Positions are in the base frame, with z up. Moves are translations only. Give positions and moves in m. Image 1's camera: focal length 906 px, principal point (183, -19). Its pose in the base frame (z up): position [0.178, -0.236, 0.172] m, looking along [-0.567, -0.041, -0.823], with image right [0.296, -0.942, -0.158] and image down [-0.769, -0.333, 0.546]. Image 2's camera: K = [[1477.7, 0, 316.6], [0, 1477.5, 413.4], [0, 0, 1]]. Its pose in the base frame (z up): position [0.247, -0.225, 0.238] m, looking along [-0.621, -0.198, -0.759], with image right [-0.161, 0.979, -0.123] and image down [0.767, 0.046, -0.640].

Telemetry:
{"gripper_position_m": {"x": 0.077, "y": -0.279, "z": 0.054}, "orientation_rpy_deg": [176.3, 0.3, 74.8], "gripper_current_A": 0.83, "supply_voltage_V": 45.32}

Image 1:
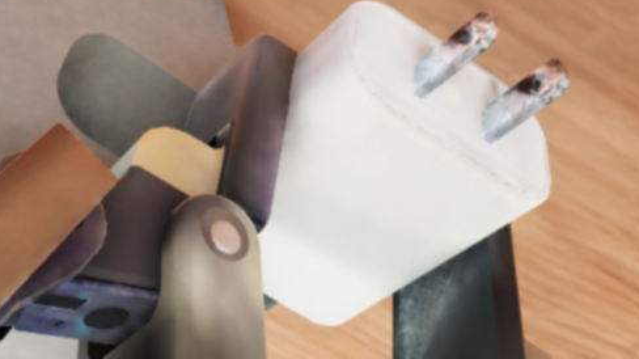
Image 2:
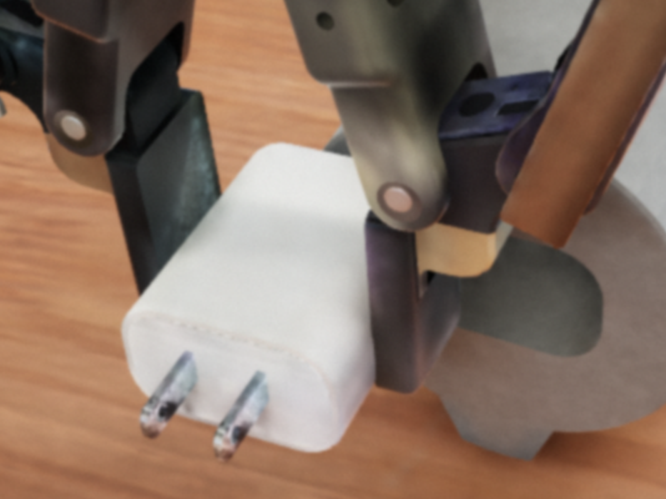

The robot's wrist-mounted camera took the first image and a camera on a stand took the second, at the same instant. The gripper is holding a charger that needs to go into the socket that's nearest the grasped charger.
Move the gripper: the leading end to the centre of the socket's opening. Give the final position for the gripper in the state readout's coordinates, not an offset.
{"x": 0.083, "y": -0.254, "z": 0.041}
